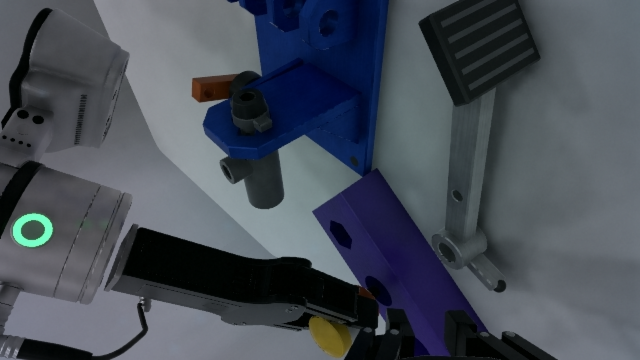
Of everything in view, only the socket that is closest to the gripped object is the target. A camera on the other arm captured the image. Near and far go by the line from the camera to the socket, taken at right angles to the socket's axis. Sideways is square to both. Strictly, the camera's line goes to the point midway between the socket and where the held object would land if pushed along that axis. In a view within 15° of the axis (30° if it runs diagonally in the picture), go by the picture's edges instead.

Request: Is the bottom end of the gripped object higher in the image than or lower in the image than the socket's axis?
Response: higher
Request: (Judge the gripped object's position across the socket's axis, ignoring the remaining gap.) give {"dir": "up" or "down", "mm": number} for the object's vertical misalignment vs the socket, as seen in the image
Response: {"dir": "up", "mm": 2}
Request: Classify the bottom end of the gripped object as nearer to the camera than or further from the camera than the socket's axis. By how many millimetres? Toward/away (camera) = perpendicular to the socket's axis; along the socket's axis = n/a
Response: nearer, 10 mm
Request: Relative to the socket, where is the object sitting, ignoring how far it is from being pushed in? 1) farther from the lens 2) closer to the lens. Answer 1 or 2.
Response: 2
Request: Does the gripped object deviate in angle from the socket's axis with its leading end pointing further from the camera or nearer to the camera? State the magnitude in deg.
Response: further, 13°
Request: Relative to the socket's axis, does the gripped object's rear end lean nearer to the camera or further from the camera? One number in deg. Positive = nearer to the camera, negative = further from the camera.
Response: +13
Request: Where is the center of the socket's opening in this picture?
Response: [378, 291]
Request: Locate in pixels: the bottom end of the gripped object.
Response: [375, 290]
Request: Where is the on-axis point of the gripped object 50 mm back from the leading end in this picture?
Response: [327, 335]
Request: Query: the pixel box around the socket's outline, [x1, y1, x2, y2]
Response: [365, 275, 391, 306]
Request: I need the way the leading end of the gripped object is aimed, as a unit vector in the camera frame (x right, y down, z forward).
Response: [0.67, -0.38, 0.64]
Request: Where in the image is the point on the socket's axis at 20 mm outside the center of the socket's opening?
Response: [358, 308]
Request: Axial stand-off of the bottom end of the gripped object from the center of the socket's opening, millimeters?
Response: 6 mm
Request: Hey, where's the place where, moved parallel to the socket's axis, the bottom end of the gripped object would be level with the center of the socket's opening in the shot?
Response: [381, 285]
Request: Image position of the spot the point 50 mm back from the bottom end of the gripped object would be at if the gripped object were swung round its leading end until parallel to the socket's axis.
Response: [320, 338]
